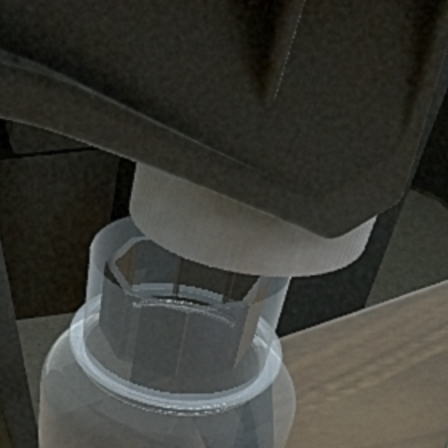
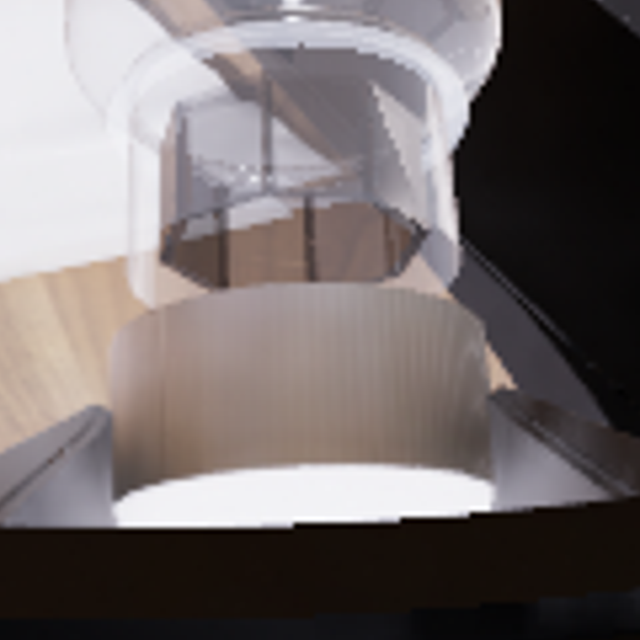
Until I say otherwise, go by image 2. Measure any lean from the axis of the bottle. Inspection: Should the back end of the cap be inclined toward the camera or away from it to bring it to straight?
The back end should be inclined 3° toward the camera.
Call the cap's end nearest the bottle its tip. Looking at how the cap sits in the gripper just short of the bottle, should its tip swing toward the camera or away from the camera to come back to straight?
Its tip should swing 3° away from the camera.
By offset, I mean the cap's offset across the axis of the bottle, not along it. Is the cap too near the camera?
No
